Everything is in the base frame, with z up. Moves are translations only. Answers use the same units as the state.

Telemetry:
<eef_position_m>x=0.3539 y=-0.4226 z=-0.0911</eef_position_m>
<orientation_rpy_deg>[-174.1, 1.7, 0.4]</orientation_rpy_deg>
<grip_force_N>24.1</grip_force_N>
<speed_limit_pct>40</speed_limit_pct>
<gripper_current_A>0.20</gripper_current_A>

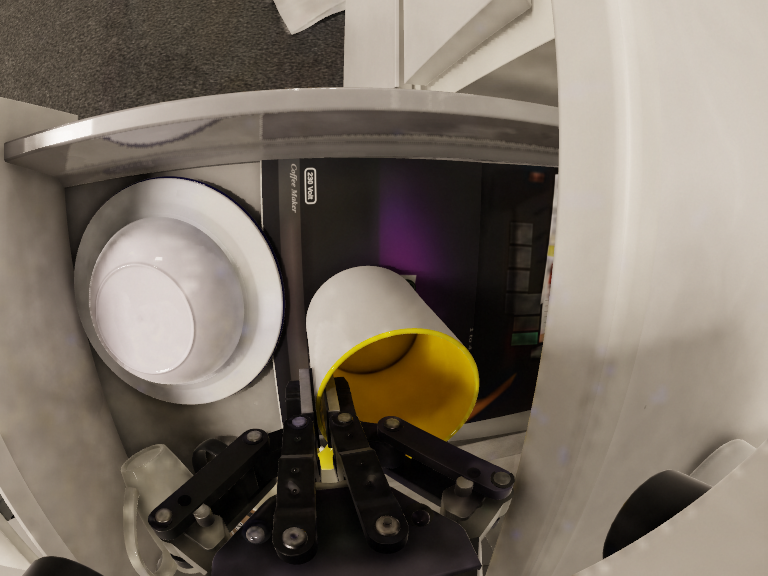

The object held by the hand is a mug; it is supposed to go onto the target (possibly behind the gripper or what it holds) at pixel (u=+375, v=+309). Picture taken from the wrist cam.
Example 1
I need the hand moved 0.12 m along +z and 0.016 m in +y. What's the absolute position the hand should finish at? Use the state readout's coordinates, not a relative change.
x=0.3539 y=-0.4066 z=0.0289
